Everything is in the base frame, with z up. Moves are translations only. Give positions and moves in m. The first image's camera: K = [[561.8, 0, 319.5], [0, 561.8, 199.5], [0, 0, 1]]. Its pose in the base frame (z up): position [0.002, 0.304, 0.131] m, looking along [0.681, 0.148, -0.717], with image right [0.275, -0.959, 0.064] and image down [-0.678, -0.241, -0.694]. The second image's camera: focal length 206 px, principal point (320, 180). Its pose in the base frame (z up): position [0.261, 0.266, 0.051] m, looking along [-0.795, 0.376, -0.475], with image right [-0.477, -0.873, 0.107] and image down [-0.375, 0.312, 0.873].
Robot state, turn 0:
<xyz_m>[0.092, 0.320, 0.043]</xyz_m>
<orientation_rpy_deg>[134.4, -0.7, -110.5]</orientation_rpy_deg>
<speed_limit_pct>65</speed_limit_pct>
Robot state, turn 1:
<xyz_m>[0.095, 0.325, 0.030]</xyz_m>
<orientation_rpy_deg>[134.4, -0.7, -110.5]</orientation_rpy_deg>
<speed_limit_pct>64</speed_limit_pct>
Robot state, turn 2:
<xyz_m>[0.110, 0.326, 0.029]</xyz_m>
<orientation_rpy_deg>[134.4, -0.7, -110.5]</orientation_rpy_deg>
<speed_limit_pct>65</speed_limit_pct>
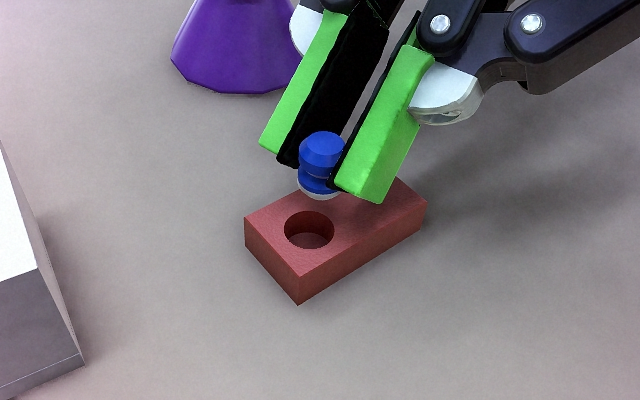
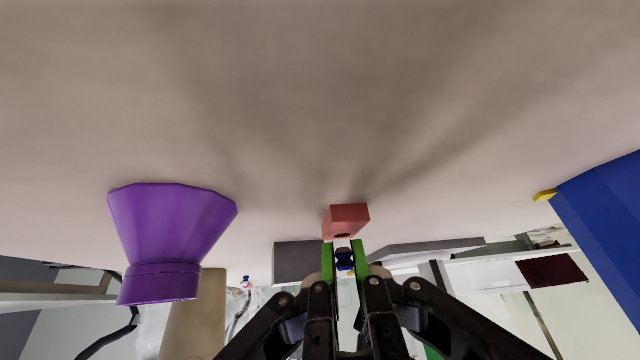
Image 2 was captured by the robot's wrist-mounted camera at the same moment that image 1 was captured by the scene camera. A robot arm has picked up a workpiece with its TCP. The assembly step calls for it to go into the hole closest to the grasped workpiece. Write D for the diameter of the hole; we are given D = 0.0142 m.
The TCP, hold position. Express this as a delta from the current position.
[0.000, 0.000, 0.000]
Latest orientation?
[134.4, -0.7, -110.5]
